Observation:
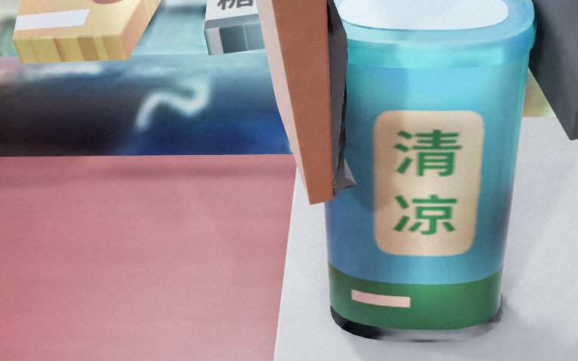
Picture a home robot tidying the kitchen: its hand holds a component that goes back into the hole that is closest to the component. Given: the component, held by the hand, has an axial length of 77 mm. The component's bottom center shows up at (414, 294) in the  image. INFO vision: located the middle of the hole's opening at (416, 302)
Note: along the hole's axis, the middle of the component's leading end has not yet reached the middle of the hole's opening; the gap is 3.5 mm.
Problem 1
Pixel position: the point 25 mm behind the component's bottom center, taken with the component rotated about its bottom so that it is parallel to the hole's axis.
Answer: (412, 225)

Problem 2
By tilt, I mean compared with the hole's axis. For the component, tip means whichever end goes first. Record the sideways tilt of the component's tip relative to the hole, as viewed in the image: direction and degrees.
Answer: Left, 2°

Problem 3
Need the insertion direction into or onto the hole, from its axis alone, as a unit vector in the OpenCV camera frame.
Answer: [0.09, 0.63, 0.77]

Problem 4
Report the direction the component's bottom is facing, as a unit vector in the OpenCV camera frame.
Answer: [0.05, 0.70, 0.71]

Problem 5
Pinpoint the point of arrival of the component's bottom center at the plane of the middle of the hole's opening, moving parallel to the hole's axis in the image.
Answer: (414, 302)

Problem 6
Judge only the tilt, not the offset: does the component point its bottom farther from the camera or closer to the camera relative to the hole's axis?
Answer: closer

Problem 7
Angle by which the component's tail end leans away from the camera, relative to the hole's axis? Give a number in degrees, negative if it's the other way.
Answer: 5
